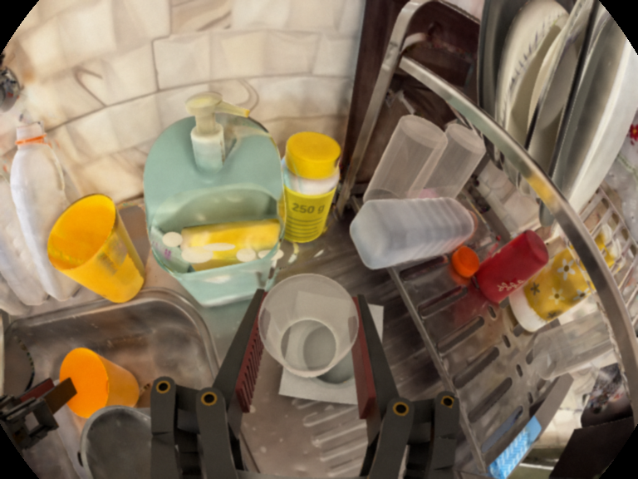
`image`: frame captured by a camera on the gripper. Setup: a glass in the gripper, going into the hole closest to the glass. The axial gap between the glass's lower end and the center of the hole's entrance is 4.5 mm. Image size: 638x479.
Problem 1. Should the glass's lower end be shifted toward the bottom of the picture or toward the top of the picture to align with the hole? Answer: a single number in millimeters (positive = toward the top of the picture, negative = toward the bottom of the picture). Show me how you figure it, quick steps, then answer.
Leading end at [308, 346], hole at [336, 351]
Gap along the axis ≈ 4.5 mm
Pushed straight in, it lands at [307, 347]
Its miss has a component of 3.9 px toward the top of the picture
Scale that way ≈ 0.97 px/mm
Offset = 3.9 / 0.97 = 4.0 mm
Final answer: -4.0

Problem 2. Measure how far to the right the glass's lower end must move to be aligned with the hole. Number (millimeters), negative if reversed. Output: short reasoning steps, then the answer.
Leading end at [308, 346], hole at [336, 351]
Gap along the axis ≈ 4.5 mm
Pushed straight in, it lands at [307, 347]
Its miss has a component of 28.1 px to the left
Scale that way ≈ 1.0 px/mm
Offset = 28.1 / 1.0 = 28.1 mm
Final answer: +28.1

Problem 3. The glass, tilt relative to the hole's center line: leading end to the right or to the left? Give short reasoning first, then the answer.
Leading end at [308, 346]
50 mm back along its center line: [308, 339]
If it were straight, that would be at [317, 335]
The difference has a component of 8.7 px to the left
At about 1.28 px/mm, that's 8.7 / 1.28 = 6.8 mm
Its rear end leans asin(6.8 / 50) = 8° that way, so its leading end points to the right
Final answer: right

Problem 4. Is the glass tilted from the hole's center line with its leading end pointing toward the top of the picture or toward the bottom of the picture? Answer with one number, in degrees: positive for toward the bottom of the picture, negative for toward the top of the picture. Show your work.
Leading end at [308, 346]
50 mm back along its center line: [308, 339]
If it were straight, that would be at [317, 335]
The difference has a component of 4.9 px toward the bottom of the picture
At about 1.23 px/mm, that's 4.9 / 1.23 = 4.0 mm
Its rear end leans asin(4.0 / 50) = 5° that way, so its leading end points toward the top of the picture
Final answer: -5

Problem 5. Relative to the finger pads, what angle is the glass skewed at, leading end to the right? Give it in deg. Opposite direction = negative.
0
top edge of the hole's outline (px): [335, 320]
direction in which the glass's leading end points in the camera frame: [-0.04, 0.50, 0.87]
